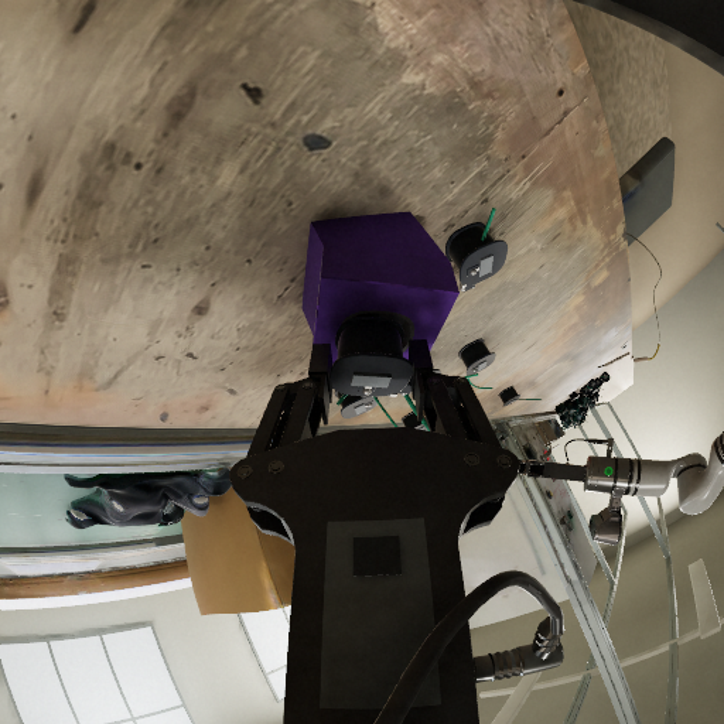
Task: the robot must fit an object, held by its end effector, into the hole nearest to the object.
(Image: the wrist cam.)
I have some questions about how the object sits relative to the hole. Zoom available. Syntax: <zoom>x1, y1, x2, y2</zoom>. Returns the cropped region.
<zoom>300, 280, 470, 450</zoom>
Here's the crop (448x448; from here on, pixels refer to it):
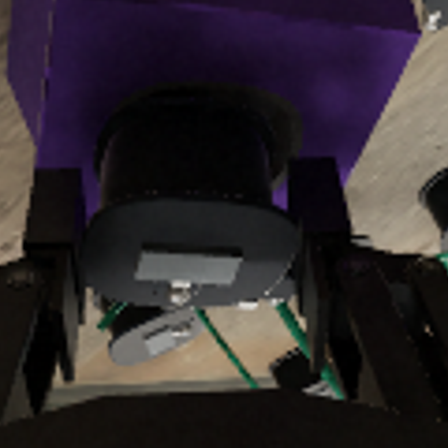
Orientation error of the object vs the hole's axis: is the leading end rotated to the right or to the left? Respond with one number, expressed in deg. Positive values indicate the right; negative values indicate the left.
0
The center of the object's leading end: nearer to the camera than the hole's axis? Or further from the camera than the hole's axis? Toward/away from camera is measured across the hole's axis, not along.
nearer
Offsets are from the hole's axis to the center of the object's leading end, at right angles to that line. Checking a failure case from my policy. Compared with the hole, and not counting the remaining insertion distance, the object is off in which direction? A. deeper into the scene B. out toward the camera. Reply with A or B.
B
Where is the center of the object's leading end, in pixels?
(183, 152)
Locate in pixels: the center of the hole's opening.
(201, 149)
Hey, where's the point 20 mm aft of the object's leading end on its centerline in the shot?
(187, 251)
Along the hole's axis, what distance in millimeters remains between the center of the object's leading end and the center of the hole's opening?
2.1 mm
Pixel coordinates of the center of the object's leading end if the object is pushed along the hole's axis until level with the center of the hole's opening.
(183, 143)
